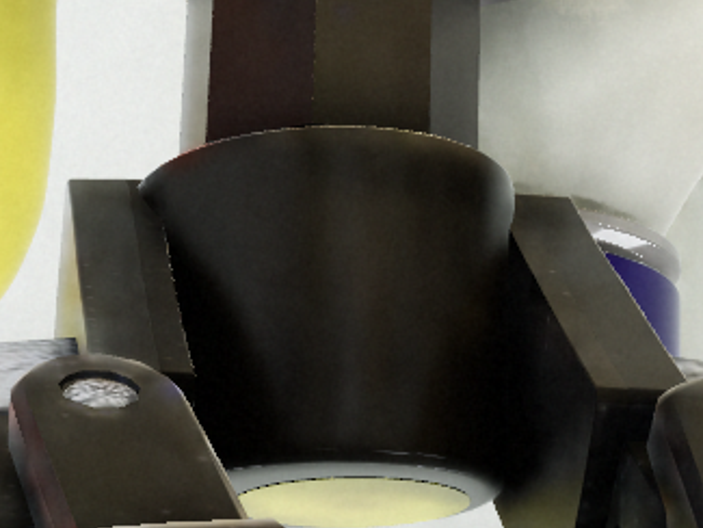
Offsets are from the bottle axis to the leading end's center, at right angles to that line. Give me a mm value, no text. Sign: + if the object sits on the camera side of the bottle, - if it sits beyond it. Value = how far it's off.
6.5
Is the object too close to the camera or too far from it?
Too close
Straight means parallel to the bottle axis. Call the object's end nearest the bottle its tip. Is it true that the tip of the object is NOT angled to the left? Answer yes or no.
no
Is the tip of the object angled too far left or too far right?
Too far left
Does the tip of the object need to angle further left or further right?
Further right
